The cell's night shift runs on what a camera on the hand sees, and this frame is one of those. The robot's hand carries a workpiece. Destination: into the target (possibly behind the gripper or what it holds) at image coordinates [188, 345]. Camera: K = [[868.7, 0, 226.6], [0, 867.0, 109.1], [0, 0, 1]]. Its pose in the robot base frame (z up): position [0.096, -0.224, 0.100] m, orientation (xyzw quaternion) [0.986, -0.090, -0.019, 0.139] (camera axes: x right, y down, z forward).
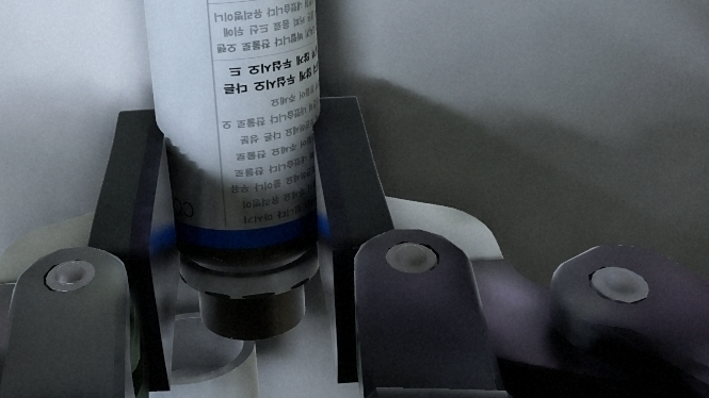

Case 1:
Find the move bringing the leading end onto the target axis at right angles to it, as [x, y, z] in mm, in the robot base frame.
[-11.0, 0.9, -1.5]

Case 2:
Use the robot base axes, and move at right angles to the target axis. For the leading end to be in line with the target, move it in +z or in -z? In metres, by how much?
-z, 0.002 m

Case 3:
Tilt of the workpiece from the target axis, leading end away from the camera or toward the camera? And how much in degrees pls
away, 0.3°

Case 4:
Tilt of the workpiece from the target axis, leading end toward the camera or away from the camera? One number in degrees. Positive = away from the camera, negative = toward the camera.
0.3

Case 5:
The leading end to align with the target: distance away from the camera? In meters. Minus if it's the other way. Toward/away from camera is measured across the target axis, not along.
0.002

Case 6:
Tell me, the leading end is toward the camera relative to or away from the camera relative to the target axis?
toward

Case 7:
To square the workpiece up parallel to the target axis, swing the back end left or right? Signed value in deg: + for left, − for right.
1.5

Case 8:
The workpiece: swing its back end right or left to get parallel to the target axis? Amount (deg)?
left, 1.5°

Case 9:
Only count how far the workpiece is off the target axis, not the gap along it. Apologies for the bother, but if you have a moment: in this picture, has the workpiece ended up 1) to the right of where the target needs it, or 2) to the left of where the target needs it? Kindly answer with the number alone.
1

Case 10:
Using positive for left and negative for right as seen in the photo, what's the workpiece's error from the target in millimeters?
-11 mm
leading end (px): [253, 313]
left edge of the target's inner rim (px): [132, 353]
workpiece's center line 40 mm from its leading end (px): [234, 66]
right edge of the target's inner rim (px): [243, 338]
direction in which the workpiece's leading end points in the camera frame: [0.08, 0.96, 0.28]
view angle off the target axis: 59.2°
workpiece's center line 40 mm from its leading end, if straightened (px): [227, 67]
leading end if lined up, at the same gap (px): [184, 314]
